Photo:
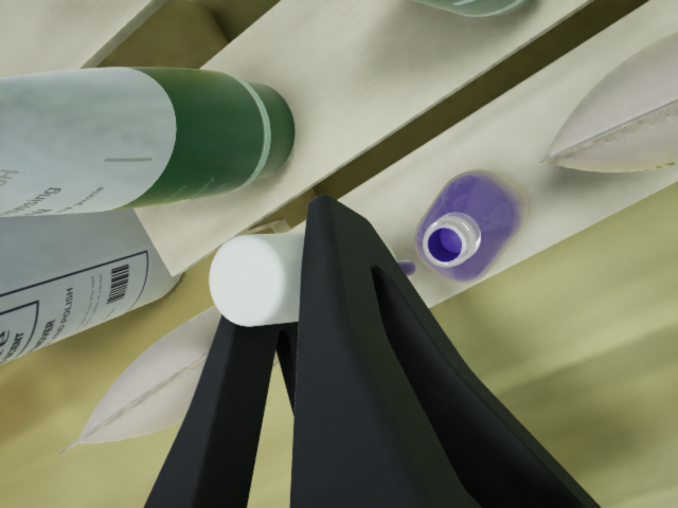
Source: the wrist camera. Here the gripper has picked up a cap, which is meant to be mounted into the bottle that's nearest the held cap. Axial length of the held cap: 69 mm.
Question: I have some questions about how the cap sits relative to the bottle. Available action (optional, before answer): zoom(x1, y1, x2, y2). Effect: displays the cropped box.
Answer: zoom(390, 200, 500, 310)
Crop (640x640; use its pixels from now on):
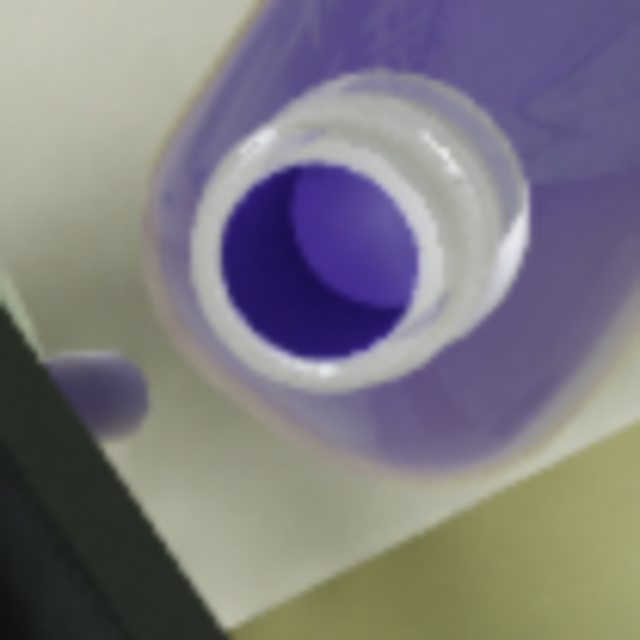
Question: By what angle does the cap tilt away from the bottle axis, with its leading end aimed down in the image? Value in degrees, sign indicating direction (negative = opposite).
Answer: 10
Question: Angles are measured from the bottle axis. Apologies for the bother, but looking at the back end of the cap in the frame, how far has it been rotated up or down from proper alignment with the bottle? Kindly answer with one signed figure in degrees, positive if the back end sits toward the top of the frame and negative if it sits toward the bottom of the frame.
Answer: +10°
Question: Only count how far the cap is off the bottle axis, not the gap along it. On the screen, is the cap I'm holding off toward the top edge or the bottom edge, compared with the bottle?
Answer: bottom
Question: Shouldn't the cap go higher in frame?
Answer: Yes
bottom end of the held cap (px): (117, 397)
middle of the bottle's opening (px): (318, 262)
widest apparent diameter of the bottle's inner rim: 202 px
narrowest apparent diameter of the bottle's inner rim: 191 px
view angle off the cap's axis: 22°
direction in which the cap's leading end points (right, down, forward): [0.46, -0.01, 0.89]
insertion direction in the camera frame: [0.39, -0.20, 0.90]
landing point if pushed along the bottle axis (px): (232, 313)
